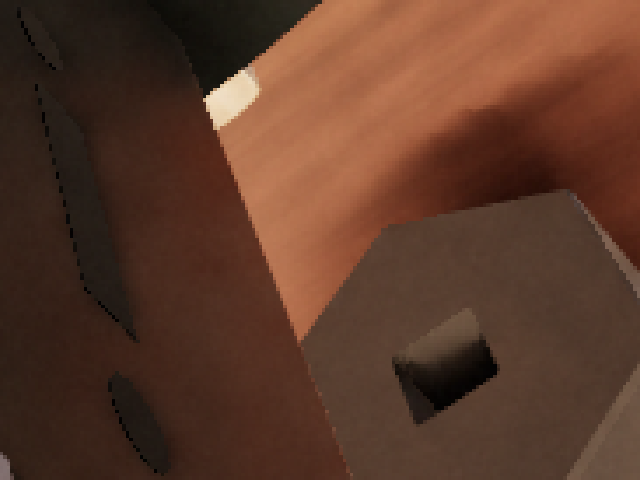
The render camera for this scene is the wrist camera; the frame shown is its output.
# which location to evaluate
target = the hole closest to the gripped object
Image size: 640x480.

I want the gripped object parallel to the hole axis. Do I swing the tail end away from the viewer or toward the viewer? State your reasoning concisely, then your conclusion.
If it were straight, the gripped object would be seen about 62° from end-on
It's seen about 54° from end-on
Its tail end leans 62 - 54 = 8° toward the viewer, so its leading end points away from the viewer
Answer: away

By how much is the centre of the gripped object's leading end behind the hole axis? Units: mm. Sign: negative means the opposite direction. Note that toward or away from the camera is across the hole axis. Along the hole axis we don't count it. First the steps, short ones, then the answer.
Leading end at (227, 96), hole at (443, 365)
Gap along the axis ≈ 24.7 mm
Pushed straight in, it lands at (414, 316)
Its miss has a component of 55.9 px away from the viewer
Scale that way ≈ 8.89 px/mm
Offset = 55.9 / 8.89 = 6.3 mm
Answer: +6.3
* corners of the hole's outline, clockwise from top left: (390, 358), (468, 305), (500, 372), (416, 427)
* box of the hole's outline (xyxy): [390, 305, 500, 427]
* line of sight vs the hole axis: 52°
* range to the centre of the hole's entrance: 15.1 cm
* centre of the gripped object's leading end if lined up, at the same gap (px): (247, 134)
